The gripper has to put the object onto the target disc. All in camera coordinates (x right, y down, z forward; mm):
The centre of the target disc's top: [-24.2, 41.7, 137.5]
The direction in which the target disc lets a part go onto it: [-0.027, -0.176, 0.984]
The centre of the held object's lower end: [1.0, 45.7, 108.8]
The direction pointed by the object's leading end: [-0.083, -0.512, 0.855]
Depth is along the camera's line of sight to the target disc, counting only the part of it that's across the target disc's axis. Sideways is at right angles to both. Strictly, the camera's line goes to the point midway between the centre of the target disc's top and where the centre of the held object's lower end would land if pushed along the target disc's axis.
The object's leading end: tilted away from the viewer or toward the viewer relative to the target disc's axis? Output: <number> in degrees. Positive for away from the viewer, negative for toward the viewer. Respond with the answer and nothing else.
-20

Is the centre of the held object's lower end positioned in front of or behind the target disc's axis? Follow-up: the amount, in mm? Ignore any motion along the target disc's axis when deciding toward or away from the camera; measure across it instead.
in front, 4.3 mm

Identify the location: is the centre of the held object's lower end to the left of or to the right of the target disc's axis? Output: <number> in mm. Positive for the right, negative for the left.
24.1

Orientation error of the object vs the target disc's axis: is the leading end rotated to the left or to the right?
left
